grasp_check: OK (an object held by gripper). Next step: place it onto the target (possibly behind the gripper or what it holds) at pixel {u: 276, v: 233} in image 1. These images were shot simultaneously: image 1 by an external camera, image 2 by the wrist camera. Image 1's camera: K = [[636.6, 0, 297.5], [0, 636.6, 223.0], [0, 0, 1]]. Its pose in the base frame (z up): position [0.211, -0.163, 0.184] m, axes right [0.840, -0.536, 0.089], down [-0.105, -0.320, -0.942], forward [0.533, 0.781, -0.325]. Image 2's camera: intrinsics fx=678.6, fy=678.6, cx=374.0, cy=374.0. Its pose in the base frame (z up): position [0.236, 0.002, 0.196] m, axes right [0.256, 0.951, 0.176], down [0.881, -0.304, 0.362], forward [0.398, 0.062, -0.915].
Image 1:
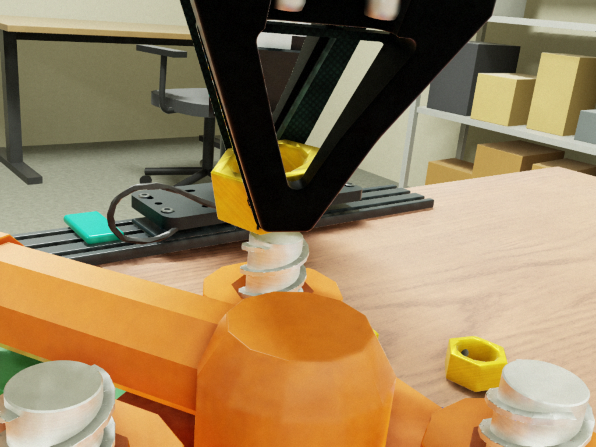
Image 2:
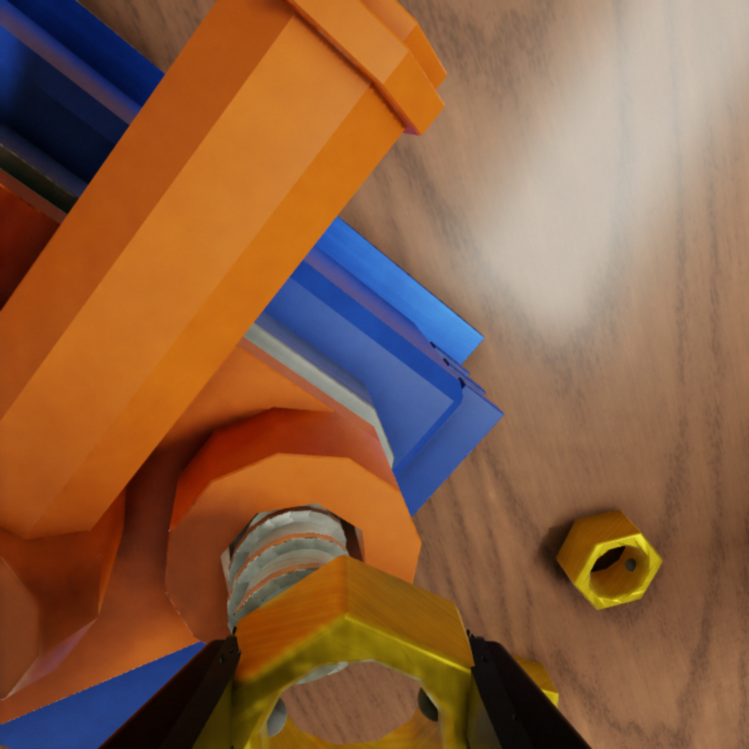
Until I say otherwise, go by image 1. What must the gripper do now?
Swing the object's back end 9.3° right and 10.1° to the far side, pivoting on its leading end. Move the object 6.5 mm to the near side. Then push it straight on.

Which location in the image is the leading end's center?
(272,207)

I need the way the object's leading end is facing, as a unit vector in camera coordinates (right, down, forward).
[0.07, 0.87, 0.49]

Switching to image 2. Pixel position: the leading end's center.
(351,669)

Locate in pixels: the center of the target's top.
(298,643)

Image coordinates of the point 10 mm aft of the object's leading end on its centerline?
(352,717)

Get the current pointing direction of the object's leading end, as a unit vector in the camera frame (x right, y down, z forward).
[-0.05, -0.17, 0.98]

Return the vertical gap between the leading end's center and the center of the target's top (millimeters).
5.8

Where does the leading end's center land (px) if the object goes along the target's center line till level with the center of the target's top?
(345,638)

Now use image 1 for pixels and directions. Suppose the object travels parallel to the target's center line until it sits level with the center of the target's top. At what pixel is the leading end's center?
(271,225)

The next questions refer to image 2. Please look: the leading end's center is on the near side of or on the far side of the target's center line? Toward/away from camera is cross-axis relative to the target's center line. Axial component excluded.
far side

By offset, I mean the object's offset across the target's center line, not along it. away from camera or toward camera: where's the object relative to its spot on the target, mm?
away from camera, 0.8 mm

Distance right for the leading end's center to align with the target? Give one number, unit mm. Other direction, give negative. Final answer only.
-6.7

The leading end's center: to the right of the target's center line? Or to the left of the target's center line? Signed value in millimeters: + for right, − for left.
6.7
